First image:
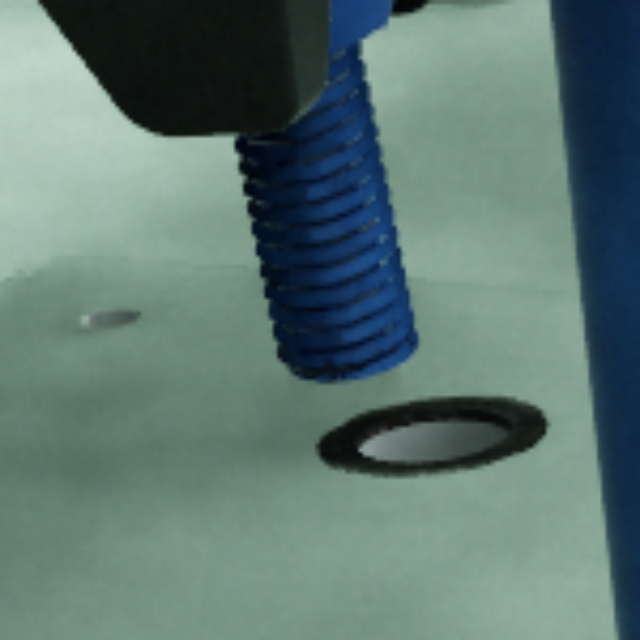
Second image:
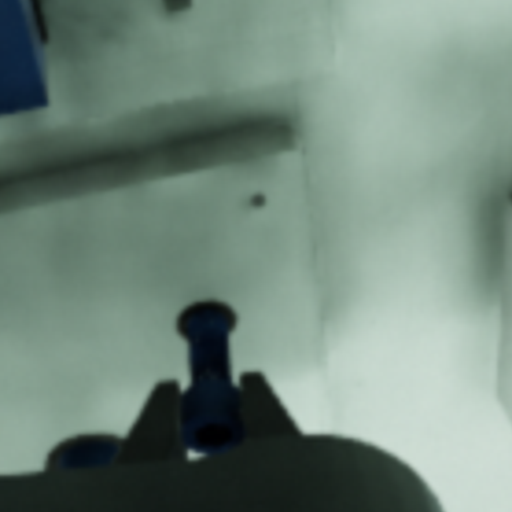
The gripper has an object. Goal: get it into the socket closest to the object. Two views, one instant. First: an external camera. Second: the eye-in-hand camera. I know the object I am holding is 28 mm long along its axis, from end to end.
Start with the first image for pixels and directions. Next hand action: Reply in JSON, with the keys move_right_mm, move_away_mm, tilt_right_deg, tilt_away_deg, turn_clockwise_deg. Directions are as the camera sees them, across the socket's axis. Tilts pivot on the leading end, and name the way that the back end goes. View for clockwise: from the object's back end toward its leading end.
{"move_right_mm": 4.1, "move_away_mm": -2.4, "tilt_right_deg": 4, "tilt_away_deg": 6, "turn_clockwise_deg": 0}
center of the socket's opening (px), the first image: [433, 435]
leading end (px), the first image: [348, 351]
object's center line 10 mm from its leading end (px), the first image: [316, 189]
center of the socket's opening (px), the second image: [206, 322]
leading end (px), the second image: [207, 321]
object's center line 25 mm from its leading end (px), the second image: [213, 422]
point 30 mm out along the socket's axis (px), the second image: [235, 439]
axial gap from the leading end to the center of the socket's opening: 4.5 mm
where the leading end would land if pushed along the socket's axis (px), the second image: [203, 306]
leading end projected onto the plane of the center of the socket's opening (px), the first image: [357, 429]
